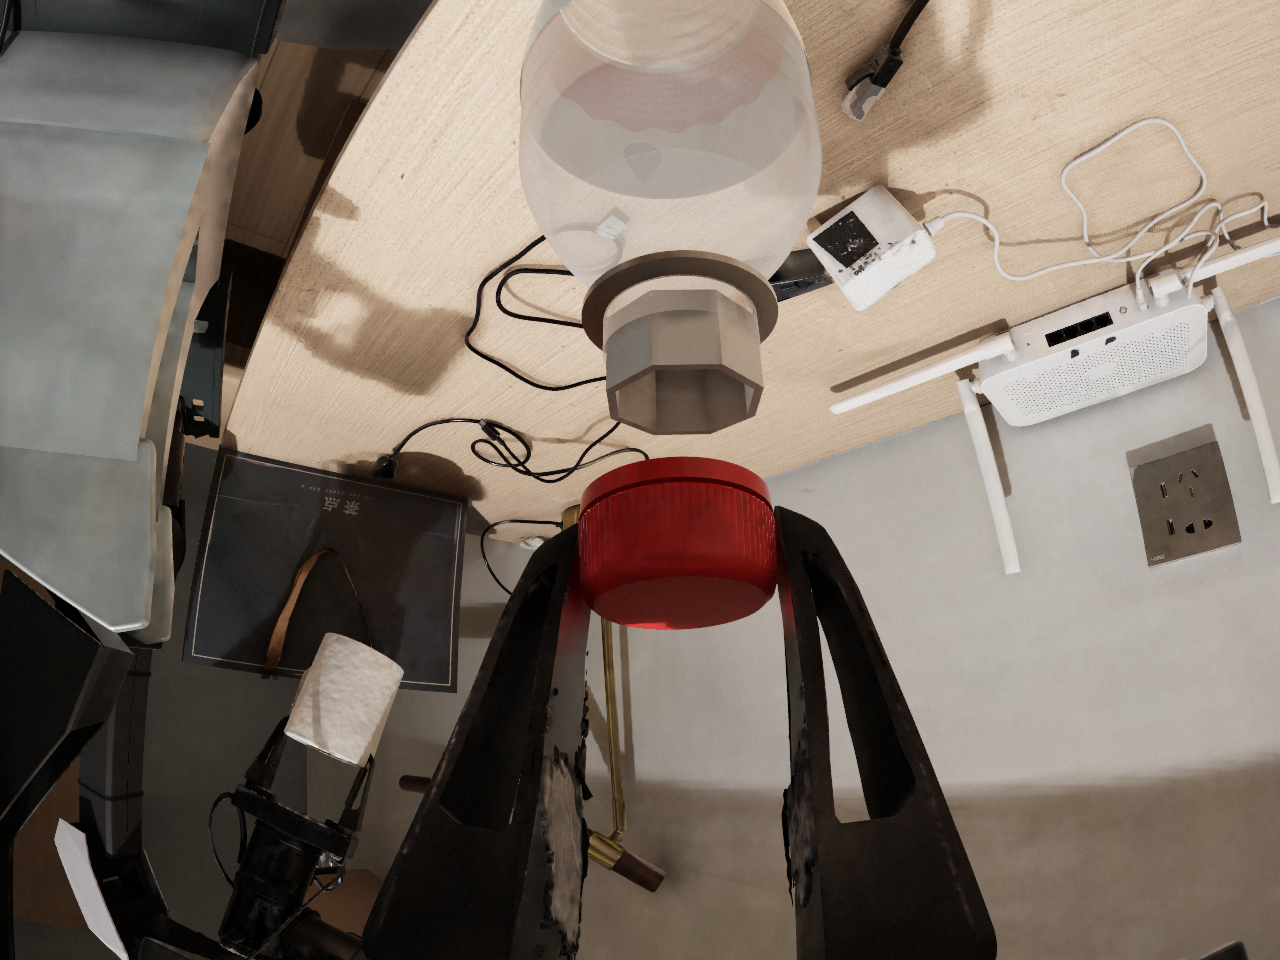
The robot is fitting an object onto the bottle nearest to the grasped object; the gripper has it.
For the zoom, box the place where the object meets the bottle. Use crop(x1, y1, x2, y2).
crop(460, 280, 880, 700)
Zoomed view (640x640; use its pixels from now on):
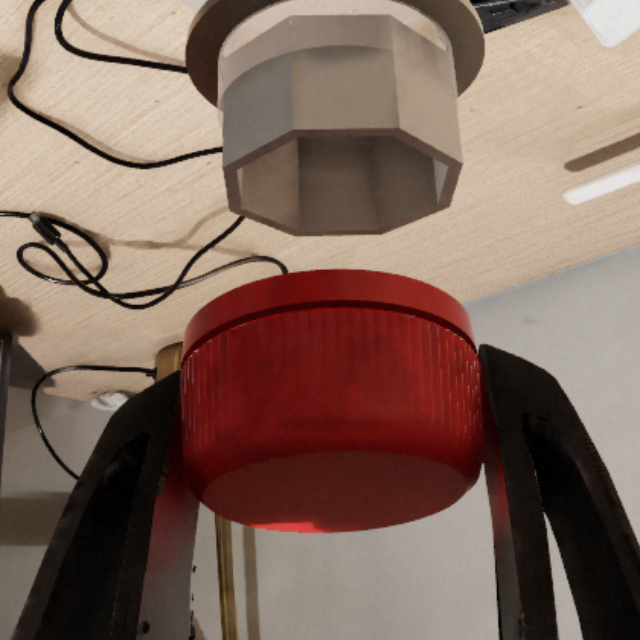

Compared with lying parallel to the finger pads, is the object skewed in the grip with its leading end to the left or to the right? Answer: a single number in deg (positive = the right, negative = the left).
-1

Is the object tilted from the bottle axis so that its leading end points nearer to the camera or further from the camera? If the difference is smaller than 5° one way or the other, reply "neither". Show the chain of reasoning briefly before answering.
If it were straight, the object would be seen about 72° from end-on
It's seen about 63° from end-on
Its back end leans 72 - 63 = 9° nearer to the camera, so its leading end points further from the camera
Final answer: further

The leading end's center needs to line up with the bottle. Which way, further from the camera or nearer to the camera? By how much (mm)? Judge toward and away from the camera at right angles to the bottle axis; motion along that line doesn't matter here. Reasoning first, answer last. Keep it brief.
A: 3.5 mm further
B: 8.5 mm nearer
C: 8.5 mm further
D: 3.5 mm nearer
Leading end at (328,344), bottle at (342,188)
Gap along the axis ≈ 14.0 mm
Pushed straight on, it lands at (324,224)
Its miss has a component of 34.4 px further from the camera
Scale that way ≈ 4.06 px/mm
Offset = 34.4 / 4.06 = 8.5 mm
Final answer: B

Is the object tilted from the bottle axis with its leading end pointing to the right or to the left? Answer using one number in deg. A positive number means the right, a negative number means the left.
-1

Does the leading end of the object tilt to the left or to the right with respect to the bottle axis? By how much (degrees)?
left, 1°

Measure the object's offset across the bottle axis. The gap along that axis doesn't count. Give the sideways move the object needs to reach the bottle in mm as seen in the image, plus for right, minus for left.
+2.1 mm

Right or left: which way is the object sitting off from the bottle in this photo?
left
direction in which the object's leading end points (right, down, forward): [-0.02, -0.87, 0.49]
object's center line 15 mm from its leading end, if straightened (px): (332,484)
